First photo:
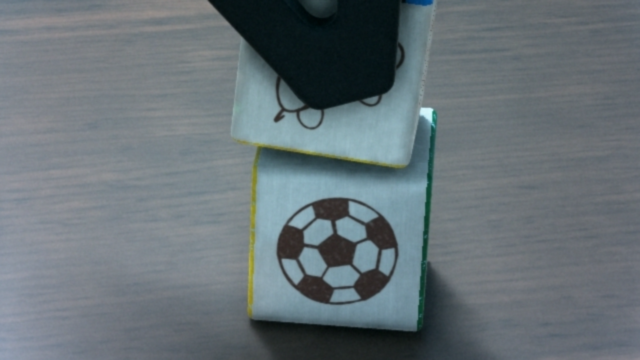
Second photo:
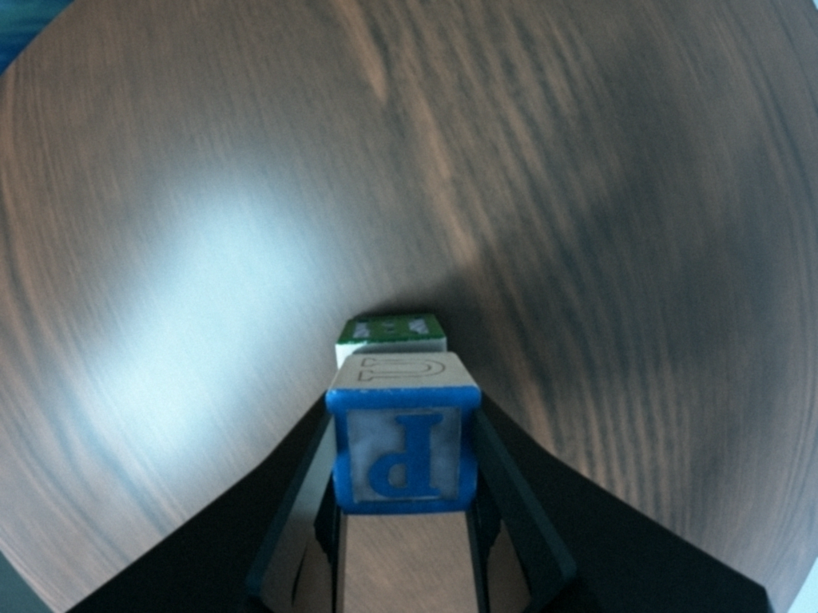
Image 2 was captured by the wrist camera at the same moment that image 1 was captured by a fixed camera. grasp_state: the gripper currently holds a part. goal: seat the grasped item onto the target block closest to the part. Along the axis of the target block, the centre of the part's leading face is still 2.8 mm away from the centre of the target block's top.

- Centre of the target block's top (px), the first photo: (347, 134)
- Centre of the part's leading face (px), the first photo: (328, 122)
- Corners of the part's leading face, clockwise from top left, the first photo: (254, 75), (422, 101), (408, 172), (228, 143)
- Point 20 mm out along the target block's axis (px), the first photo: (353, 27)
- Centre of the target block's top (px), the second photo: (394, 391)
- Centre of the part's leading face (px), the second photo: (401, 405)
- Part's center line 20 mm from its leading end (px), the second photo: (403, 436)
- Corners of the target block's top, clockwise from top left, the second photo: (334, 342), (445, 334), (448, 433), (347, 440)
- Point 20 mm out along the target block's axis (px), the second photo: (395, 424)
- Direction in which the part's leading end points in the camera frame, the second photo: [-0.04, -0.11, 0.99]
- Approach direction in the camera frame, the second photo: [-0.05, -0.19, 0.98]
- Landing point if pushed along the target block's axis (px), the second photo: (401, 401)
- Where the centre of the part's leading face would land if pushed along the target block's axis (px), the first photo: (327, 136)
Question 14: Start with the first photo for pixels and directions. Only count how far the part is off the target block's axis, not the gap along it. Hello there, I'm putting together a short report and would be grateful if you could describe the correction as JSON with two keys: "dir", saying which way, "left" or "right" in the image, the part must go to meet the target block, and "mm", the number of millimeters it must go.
{"dir": "right", "mm": 3.5}
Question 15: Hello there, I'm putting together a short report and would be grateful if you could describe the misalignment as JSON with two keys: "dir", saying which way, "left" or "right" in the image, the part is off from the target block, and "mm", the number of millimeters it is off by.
{"dir": "left", "mm": 3.5}
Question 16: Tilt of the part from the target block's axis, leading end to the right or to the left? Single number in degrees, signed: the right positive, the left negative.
-4
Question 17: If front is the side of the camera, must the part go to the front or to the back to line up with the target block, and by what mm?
To the back, 1.6 mm.
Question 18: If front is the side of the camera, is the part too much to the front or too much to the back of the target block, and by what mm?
Too much to the front, 1.6 mm.
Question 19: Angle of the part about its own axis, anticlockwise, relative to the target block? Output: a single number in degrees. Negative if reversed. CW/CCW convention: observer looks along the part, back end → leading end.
-3
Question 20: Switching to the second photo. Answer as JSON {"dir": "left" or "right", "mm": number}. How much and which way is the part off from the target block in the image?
{"dir": "right", "mm": 1.8}
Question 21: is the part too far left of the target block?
no
